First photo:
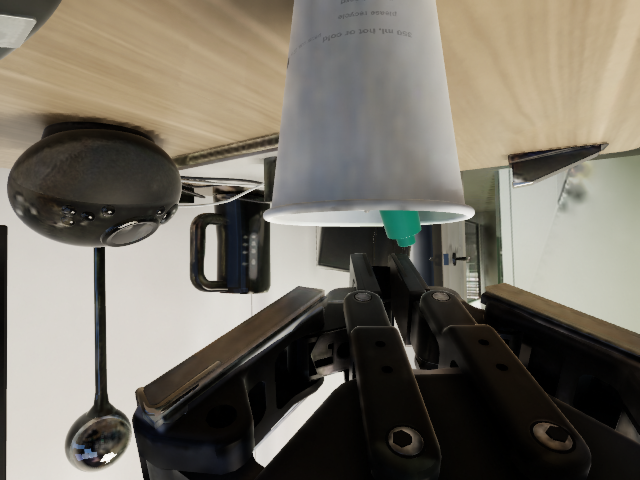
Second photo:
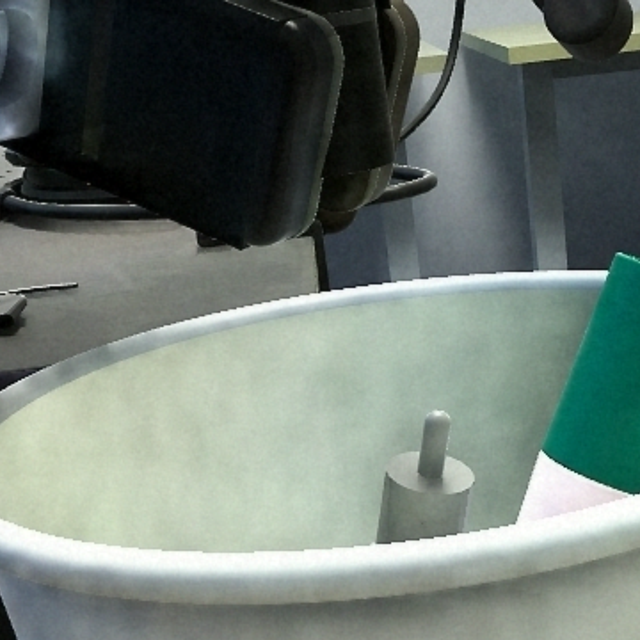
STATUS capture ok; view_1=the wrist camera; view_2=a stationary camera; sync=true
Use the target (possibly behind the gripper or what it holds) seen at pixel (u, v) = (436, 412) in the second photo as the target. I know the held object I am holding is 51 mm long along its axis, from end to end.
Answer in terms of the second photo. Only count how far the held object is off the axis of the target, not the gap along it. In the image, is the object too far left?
Yes
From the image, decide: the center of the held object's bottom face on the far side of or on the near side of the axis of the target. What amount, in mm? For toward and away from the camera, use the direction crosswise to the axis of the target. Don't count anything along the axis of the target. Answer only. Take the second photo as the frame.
far side, 7 mm
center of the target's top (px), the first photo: [366, 212]
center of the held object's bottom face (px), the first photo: [377, 266]
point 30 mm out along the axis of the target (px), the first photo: [368, 280]
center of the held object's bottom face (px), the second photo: [332, 167]
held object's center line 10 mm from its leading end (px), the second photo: [317, 60]
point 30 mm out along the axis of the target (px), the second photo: [401, 97]
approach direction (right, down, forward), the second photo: [0.10, 0.93, 0.35]
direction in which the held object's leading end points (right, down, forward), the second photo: [0.11, 0.92, 0.37]
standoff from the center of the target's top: 24 mm
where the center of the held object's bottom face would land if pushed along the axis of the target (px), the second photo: [363, 401]
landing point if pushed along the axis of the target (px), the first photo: [375, 210]
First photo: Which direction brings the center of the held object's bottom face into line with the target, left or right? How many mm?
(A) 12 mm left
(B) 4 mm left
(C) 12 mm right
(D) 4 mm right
B
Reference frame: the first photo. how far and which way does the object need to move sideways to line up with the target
4 mm left
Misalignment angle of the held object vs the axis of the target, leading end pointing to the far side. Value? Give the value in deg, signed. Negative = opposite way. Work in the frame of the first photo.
0
